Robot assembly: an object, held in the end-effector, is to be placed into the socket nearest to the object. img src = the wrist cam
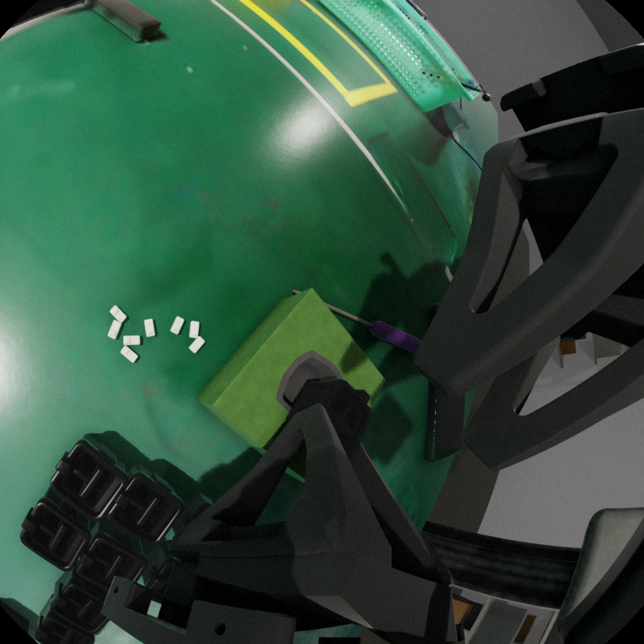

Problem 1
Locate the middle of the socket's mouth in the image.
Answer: (315, 393)
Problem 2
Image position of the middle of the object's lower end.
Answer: (313, 415)
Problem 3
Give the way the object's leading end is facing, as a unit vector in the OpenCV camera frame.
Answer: [-0.66, 0.14, 0.73]
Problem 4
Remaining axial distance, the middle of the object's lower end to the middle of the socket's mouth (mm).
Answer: 2 mm
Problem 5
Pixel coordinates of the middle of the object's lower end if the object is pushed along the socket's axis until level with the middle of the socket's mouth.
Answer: (311, 414)
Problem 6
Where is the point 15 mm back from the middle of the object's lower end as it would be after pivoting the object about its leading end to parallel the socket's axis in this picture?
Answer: (332, 418)
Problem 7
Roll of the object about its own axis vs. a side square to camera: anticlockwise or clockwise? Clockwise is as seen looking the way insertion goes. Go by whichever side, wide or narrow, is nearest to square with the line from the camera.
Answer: Clockwise
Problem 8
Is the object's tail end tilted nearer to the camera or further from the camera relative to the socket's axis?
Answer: Further
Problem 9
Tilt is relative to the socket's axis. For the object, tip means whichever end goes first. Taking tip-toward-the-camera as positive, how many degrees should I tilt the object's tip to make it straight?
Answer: -3.8 degrees
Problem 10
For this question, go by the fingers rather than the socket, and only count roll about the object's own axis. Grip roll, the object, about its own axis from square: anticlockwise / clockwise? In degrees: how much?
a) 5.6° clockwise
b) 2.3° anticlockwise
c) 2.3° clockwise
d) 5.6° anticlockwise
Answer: b
